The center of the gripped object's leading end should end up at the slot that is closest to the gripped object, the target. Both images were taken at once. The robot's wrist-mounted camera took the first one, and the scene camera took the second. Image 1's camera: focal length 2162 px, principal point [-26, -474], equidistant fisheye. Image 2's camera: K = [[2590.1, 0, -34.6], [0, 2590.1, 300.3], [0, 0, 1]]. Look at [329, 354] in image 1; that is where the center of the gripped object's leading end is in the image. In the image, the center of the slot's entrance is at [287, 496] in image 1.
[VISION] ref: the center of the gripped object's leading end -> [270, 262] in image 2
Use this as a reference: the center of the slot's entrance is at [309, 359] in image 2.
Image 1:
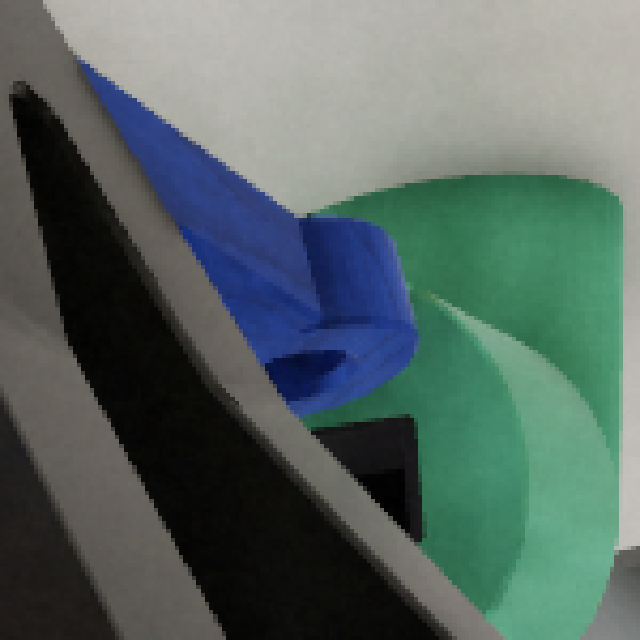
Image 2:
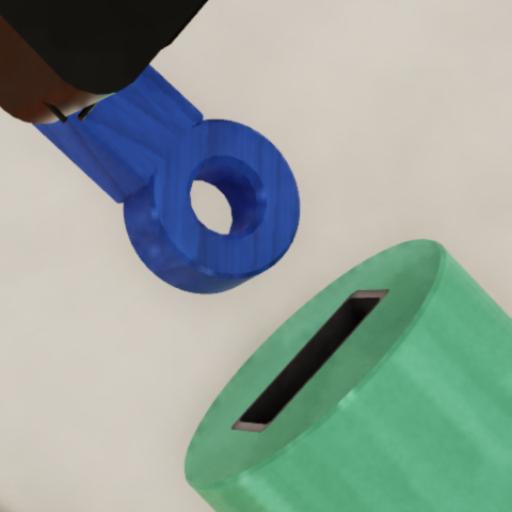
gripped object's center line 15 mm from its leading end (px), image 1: [259, 313]
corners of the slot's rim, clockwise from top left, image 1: [171, 453], [400, 423], [409, 539], [175, 565]
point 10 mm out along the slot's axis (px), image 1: [245, 486]
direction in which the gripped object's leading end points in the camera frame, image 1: [0.51, 0.54, 0.67]
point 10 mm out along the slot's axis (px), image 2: [257, 306]
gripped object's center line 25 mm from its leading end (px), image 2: [135, 136]
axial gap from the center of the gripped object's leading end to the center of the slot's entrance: 10 mm
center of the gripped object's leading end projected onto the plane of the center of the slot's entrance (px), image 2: [320, 313]
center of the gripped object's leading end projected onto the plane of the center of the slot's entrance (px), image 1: [366, 370]
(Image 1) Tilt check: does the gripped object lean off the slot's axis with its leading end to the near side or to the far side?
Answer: near side
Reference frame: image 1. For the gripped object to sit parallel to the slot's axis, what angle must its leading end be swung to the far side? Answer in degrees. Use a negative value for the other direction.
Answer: 4
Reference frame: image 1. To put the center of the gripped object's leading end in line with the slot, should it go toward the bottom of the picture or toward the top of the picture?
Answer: down
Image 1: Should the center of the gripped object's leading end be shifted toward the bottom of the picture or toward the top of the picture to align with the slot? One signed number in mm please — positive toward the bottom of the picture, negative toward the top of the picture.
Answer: 13
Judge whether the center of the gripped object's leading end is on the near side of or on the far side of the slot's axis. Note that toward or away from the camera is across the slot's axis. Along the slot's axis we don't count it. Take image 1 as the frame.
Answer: near side
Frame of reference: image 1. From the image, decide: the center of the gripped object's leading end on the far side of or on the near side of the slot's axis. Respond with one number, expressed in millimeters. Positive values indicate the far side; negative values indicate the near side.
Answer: -3
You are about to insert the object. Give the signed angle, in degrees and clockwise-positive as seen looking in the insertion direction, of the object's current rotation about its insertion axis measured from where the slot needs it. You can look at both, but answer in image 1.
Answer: -12°
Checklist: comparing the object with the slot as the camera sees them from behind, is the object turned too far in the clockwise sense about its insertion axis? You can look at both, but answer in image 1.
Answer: No
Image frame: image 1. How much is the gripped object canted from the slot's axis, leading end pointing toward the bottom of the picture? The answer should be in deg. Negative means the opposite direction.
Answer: 4
